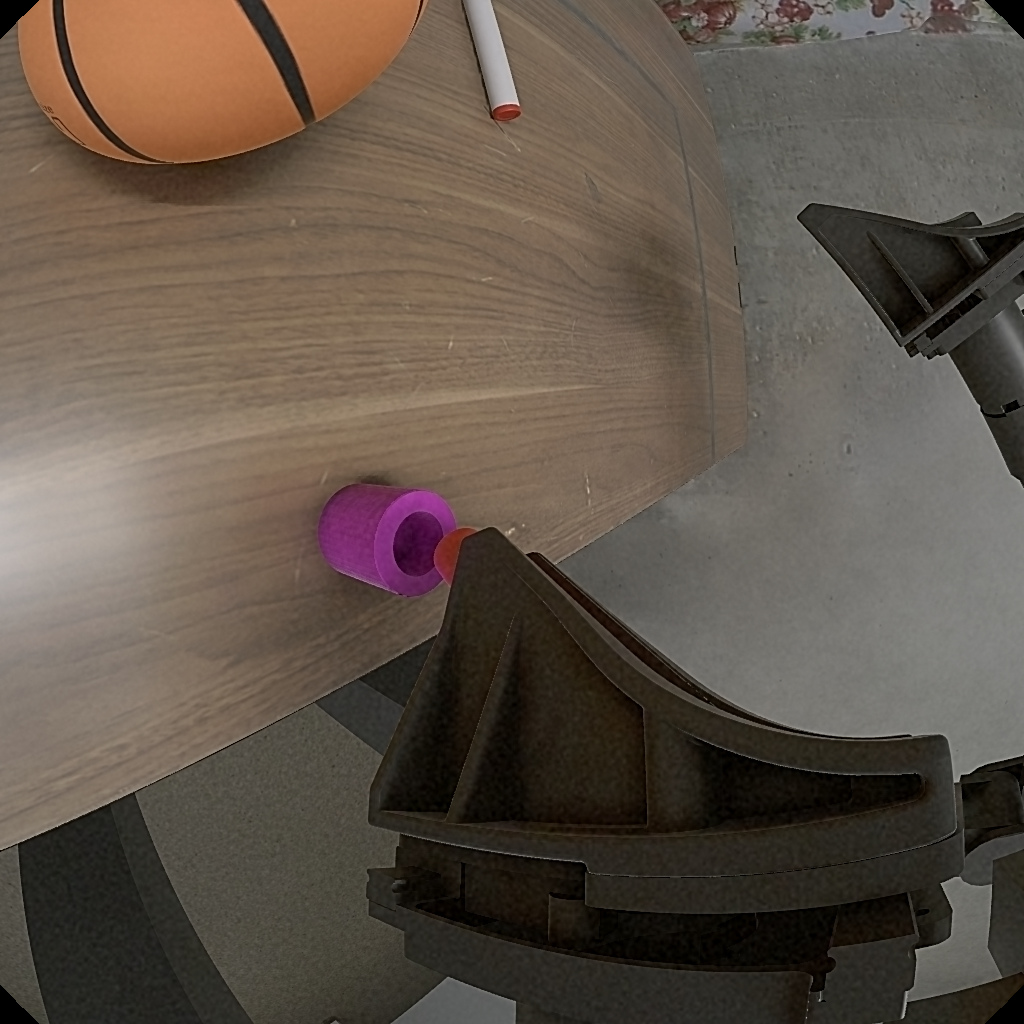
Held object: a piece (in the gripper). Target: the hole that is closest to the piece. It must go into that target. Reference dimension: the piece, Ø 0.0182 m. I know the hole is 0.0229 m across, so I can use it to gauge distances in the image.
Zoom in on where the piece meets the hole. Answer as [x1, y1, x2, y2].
[360, 480, 520, 640]
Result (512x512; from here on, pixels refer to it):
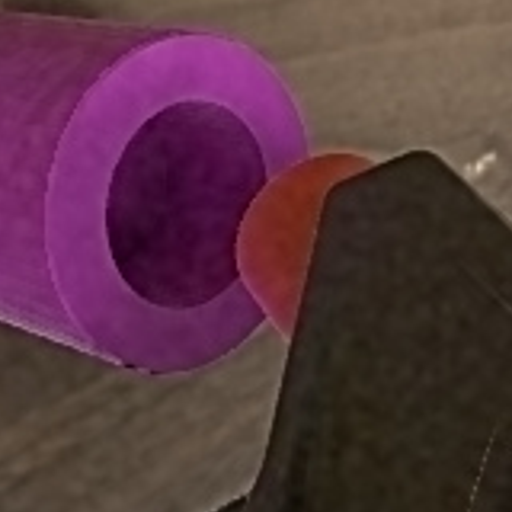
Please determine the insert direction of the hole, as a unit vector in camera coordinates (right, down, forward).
[-0.77, -0.10, 0.62]
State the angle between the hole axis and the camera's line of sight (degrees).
41.1 deg
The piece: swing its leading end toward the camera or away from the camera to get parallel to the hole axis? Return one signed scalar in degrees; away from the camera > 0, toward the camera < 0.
-12.4
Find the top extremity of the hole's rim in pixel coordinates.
(213, 101)
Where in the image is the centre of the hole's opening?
(190, 205)
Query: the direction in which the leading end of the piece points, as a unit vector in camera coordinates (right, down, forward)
[-0.49, -0.44, 0.75]
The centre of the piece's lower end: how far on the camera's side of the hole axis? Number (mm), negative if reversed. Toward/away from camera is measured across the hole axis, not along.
-1
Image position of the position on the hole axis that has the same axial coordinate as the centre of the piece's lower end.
(312, 233)
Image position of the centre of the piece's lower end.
(318, 231)
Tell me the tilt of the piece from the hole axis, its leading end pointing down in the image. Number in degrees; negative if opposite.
-23.6
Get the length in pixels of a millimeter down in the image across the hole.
9.3
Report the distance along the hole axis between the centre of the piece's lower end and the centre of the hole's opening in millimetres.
19 mm
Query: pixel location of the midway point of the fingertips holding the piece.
(453, 207)
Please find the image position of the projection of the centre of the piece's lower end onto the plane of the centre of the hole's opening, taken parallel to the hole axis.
(195, 203)
